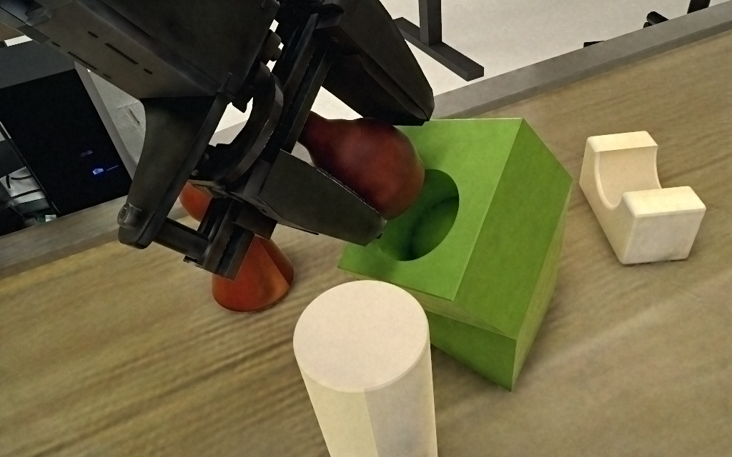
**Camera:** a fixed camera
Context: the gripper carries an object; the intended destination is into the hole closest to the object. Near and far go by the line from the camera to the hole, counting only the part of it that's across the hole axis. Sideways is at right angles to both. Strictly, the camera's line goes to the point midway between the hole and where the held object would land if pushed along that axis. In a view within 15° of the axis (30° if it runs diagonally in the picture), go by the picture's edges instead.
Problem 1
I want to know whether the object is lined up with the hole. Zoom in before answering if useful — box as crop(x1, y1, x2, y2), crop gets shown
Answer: crop(290, 100, 520, 330)
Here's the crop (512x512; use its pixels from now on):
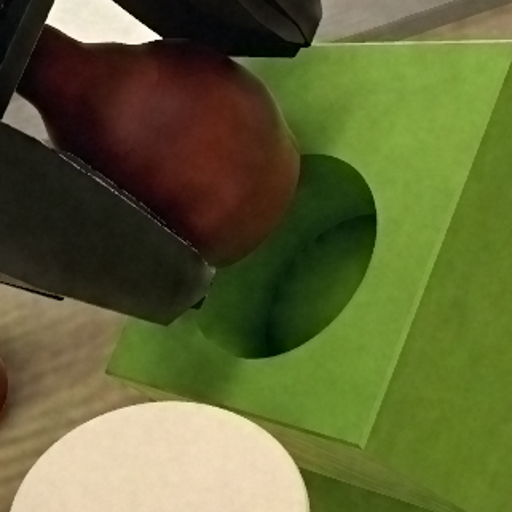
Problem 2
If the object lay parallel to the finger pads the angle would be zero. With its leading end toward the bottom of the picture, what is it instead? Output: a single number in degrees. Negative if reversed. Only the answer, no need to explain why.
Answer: 1
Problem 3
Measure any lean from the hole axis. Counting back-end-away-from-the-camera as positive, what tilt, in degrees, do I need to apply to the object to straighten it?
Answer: -6 degrees
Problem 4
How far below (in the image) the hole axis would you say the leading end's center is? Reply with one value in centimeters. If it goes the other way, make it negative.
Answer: -0.33
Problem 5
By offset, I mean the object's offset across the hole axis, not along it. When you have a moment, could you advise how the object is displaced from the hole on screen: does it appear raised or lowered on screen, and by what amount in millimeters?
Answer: Raised, 3.3 mm
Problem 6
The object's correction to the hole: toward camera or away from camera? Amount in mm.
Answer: Toward camera, 12.9 mm.
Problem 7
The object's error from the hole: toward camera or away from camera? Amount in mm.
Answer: Away from camera, 12.9 mm.
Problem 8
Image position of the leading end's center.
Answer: (236, 195)
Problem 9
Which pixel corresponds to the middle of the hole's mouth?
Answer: (278, 253)
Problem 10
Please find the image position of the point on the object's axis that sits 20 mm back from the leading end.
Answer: (141, 131)
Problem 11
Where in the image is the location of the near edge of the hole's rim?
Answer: (346, 305)
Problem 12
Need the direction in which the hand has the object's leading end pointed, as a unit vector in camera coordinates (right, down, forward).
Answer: [0.71, 0.42, 0.57]
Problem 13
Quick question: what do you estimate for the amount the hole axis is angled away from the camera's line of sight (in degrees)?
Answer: 45
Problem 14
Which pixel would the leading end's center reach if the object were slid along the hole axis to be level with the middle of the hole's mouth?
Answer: (244, 201)
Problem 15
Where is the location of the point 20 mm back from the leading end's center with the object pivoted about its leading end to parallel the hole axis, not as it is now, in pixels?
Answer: (152, 131)
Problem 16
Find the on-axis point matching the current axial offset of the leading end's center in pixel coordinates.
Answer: (270, 248)
